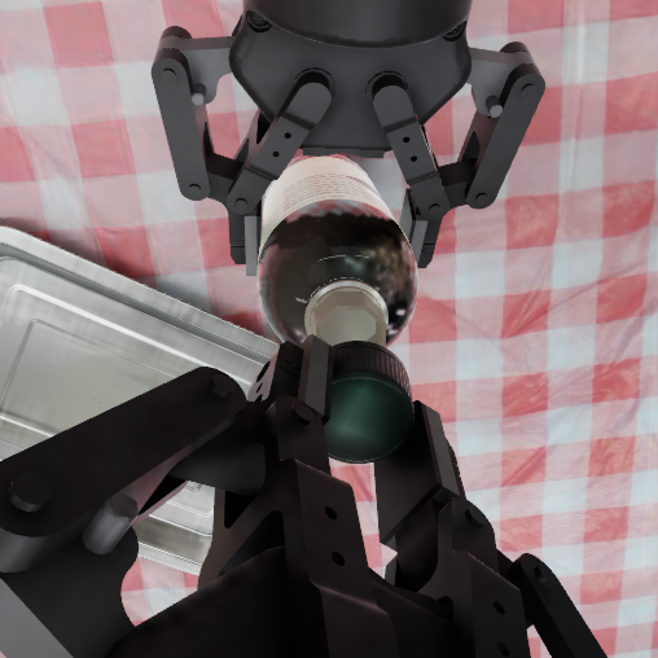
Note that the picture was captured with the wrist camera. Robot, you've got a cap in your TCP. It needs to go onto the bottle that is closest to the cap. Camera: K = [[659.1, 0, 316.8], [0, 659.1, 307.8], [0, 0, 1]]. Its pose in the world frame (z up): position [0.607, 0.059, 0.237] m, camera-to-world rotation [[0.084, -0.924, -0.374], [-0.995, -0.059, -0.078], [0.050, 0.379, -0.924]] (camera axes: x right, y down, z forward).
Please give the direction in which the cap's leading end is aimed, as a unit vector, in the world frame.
[0.04, -0.08, -1.00]
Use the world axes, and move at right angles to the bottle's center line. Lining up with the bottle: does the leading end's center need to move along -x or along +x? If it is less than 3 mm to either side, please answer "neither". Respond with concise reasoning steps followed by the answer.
Move right ≈ 1.4 mm, along [0.30, -0.95, 0.00]
Move to the far side ≈ -1.4 mm, along [-0.95, -0.30, 0.00]
x: 1.4 × 0.3 + -1.4 × -0.95 = 1.7 mm
Final answer: neither
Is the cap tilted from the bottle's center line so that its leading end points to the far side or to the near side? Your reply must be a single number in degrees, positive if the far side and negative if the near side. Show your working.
If it were straight, the cap would be seen about 30° from end-on
It's seen about 31° from end-on
Its back end leans 31 - 30 = 1° to the far side, so its leading end points to the near side
Final answer: -1
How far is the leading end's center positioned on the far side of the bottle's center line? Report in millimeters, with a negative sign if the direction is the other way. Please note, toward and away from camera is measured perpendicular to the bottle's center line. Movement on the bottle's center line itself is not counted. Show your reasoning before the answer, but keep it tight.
Leading end at (357, 386), bottle at (350, 338)
Gap along the axis ≈ 28.6 mm
Pushed straight on, it lands at (347, 343)
Its miss has a component of 4.0 px to the far side
Scale that way ≈ 2.79 px/mm
Offset = 4.0 / 2.79 = 1.4 mm
Final answer: 1.4
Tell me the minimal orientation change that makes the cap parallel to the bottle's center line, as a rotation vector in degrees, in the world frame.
[5, 2, 0]
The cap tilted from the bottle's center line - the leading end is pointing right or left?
Right
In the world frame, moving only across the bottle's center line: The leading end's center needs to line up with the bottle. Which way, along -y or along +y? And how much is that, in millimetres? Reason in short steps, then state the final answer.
Move right ≈ 1.4 mm, along [0.30, -0.95, 0.00]
Move to the far side ≈ -1.4 mm, along [-0.95, -0.30, 0.00]
y: 1.4 × -0.95 + -1.4 × -0.3 = -0.9 mm
Final answer: -y, 0.9 mm
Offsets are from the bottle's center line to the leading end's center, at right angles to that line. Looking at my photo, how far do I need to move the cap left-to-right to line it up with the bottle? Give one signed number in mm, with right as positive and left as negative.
+1.4 mm
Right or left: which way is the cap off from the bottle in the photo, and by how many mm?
Left, 1.4 mm
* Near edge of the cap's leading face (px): (346, 340)
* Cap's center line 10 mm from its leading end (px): (357, 405)
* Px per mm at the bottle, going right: 3.1
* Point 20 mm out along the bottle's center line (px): (357, 367)
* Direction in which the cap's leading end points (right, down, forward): [0.04, -0.41, 0.91]
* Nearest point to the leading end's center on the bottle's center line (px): (360, 381)
